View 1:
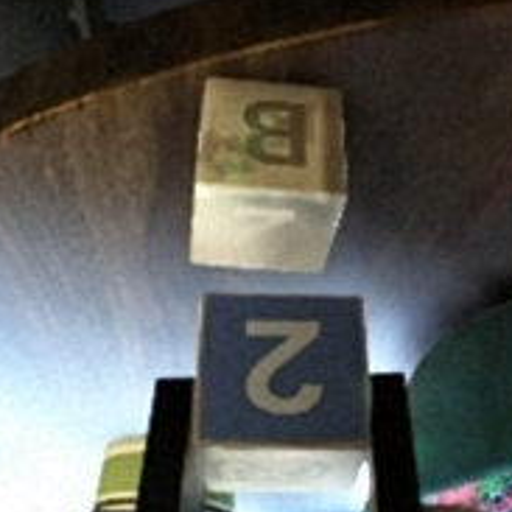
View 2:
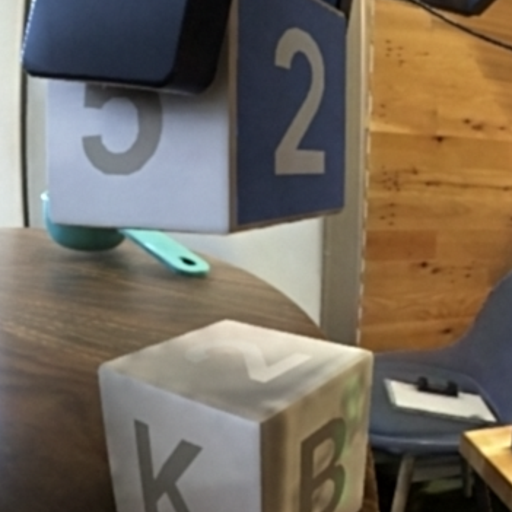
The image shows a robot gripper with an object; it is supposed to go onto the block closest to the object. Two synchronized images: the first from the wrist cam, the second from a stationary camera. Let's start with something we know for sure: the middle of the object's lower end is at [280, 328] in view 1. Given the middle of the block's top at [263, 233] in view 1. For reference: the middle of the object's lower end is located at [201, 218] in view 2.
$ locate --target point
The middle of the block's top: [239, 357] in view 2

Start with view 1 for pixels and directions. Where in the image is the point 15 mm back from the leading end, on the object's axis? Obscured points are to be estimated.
[280, 399]
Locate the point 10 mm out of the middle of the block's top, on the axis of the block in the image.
[263, 274]
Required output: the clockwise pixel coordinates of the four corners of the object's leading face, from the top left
[200, 289], [365, 292], [348, 360], [207, 358]
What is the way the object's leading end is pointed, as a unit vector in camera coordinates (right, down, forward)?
[-0.03, -0.72, 0.69]
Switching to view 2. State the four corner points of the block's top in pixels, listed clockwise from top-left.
[94, 363], [226, 316], [376, 349], [260, 422]
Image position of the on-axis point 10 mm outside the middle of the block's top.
[238, 289]
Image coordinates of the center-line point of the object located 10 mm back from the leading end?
[200, 143]
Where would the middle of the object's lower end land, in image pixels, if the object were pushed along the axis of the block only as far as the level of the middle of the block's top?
[204, 359]
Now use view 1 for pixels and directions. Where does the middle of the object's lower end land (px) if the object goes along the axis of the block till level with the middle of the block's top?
[280, 243]
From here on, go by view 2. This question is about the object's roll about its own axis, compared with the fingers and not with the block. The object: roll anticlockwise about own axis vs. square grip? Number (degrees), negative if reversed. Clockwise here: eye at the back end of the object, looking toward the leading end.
-7
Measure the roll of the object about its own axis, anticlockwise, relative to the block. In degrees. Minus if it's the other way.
5
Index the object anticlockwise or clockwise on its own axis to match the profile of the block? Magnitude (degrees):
clockwise, 5°
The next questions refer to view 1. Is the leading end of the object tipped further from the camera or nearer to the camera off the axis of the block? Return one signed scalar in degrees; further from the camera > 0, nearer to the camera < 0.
-1
